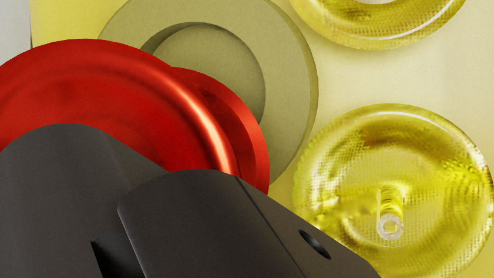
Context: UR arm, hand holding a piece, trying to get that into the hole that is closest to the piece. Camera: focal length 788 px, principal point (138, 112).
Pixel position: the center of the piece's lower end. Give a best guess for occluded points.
(167, 169)
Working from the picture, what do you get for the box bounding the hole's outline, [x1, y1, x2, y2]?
[125, 22, 265, 165]
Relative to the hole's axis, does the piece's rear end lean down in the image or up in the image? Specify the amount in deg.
Up, 2°
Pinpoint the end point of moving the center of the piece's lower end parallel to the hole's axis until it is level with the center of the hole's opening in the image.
(235, 136)
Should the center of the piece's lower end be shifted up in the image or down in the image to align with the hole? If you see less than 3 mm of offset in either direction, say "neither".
Up
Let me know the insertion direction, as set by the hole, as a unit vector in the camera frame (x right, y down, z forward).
[0.30, -0.06, 0.95]
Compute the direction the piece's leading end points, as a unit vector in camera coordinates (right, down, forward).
[0.29, -0.03, 0.96]
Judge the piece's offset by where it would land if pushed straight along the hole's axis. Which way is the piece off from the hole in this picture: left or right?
right
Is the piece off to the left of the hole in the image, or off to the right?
It's off to the right.
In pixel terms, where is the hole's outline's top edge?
(193, 21)
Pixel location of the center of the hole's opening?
(193, 94)
